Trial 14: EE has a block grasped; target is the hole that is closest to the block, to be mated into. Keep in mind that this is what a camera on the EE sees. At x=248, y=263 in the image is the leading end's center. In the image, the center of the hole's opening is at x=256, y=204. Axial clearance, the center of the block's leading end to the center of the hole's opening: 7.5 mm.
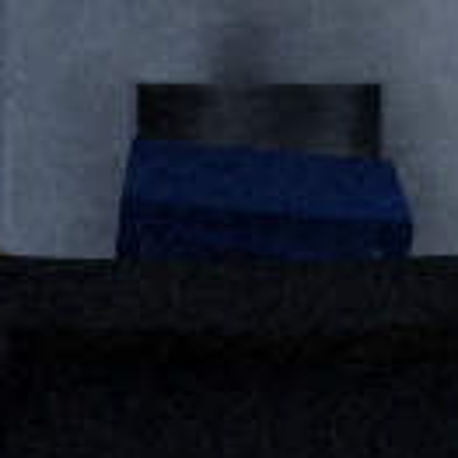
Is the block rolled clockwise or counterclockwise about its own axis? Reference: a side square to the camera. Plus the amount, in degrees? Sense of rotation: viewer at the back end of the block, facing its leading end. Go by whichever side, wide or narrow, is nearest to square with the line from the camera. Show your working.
Across its leading end, its midline runs from x=120, y=250 to x=376, y=273
Square to the camera, that would run from x=119, y=267 to x=377, y=256
So it's rolled about 9° clockwise
=> Clockwise, 9°

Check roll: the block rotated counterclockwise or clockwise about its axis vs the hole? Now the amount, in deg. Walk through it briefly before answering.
Across its leading end, its midline runs from x=120, y=250 to x=376, y=273
Matched to the hole, that would run from x=119, y=263 to x=377, y=259
So it's rolled about 7° clockwise
=> Clockwise, 7°

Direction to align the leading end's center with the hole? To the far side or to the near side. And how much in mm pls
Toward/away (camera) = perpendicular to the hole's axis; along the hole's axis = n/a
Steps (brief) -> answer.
Leading end at x=248, y=263, hole at x=256, y=204
Gap along the axis ≈ 7.5 mm
Pushed straight in, it lands at x=250, y=243
Its miss has a component of 39.5 px to the far side
Scale that way ≈ 7.09 px/mm
Offset = 39.5 / 7.09 = 5.6 mm
=> Near side, 5.6 mm

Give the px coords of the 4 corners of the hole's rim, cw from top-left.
x=126, y=82, x=385, y=82, x=382, y=317, x=131, y=315

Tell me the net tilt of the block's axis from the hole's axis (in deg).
6°
